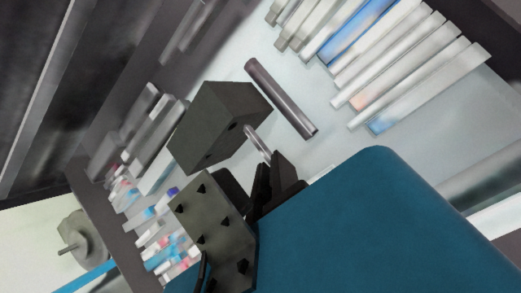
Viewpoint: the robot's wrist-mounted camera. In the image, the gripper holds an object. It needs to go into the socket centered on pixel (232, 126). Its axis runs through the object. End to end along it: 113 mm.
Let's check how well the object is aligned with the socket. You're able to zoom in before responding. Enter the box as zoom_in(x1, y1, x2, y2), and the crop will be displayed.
zoom_in(200, 60, 300, 160)
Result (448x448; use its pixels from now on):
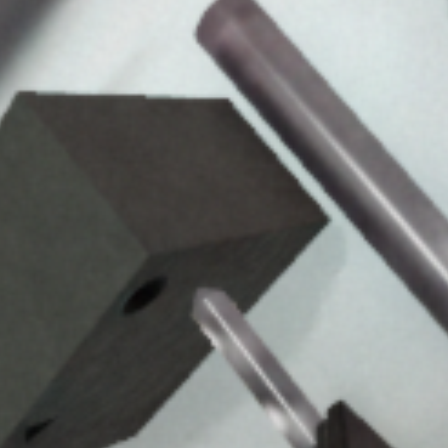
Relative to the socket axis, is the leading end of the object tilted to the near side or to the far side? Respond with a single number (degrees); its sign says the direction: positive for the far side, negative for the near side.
-1
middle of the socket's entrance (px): (142, 296)
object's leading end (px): (197, 290)
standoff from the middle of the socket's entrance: 12.6 mm
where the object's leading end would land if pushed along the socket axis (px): (159, 243)
